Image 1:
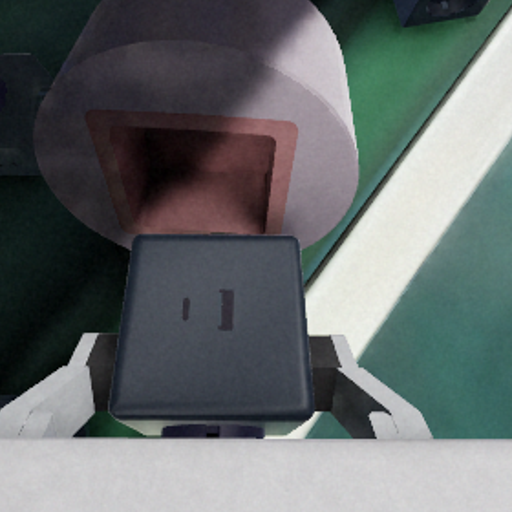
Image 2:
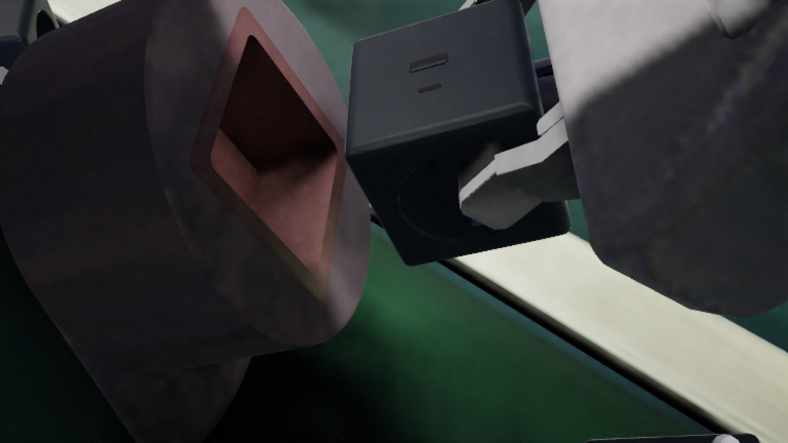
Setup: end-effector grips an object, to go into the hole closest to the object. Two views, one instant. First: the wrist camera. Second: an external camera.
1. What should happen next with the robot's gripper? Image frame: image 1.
Tilt the object's back end 5° left and 6° towards the camera, pivoting on its leading end. Shift the object 12.9 mm left and 19.6 mm towards the camera. Then slide it straight in.
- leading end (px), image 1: (217, 264)
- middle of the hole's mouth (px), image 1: (195, 186)
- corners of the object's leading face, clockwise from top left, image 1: (136, 230), (296, 231), (279, 290), (157, 289)
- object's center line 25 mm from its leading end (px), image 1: (216, 328)
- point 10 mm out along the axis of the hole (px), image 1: (192, 207)
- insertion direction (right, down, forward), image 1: [0.08, -0.78, 0.63]
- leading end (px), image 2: (375, 156)
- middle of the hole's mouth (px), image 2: (283, 154)
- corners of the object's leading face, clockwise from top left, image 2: (348, 44), (402, 155), (402, 267), (339, 158)
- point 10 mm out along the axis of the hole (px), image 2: (310, 146)
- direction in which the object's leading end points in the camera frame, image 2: [-0.94, 0.21, 0.26]
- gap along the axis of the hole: 21.3 mm
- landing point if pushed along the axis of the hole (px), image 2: (320, 172)
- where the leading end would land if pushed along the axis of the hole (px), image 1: (222, 221)
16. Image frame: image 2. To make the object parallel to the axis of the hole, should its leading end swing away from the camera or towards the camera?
away
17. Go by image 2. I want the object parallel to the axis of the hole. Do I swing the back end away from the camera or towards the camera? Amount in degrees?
7° towards
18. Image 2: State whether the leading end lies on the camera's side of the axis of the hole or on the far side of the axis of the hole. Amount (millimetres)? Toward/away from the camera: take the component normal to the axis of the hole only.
21.6 mm to the far side
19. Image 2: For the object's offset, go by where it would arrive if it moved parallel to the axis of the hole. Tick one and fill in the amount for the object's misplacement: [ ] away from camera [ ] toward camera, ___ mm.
Away from camera, 21.6 mm
